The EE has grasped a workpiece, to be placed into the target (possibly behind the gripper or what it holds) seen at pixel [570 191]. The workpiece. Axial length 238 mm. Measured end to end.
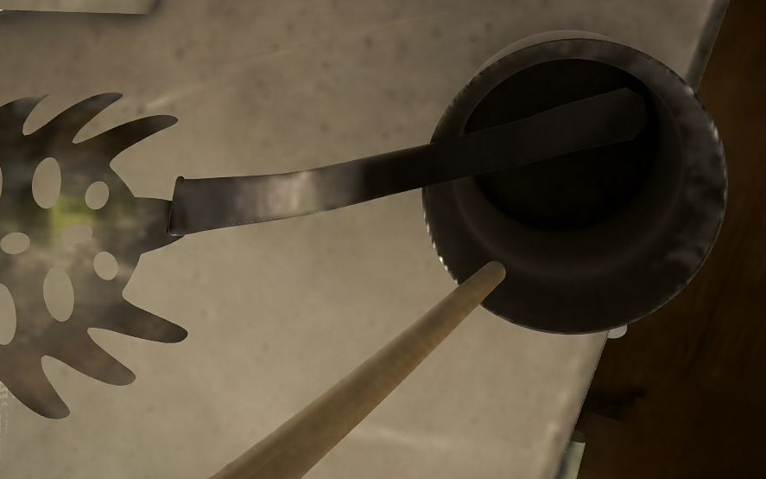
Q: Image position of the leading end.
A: [495, 271]
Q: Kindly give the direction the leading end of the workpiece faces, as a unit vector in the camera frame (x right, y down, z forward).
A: [0.29, -0.12, 0.95]
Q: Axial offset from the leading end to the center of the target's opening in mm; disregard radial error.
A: Unclear from nearly end-on: roughly 3 to 32 mm. A side view would settle it.
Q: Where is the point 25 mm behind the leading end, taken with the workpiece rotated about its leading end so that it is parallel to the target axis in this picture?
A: [490, 295]
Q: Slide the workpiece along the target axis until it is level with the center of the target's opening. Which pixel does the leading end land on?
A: [498, 254]
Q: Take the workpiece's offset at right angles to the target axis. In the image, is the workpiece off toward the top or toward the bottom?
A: Bottom
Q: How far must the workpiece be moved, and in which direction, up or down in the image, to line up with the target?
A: 18.1 mm up
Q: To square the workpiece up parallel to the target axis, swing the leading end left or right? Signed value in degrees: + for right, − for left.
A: -6
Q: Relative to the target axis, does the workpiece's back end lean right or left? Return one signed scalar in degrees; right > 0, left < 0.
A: -6
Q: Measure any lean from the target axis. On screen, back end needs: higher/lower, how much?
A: Lower, 6°
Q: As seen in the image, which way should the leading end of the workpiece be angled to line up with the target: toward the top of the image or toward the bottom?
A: top
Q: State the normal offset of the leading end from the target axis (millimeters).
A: 25.9
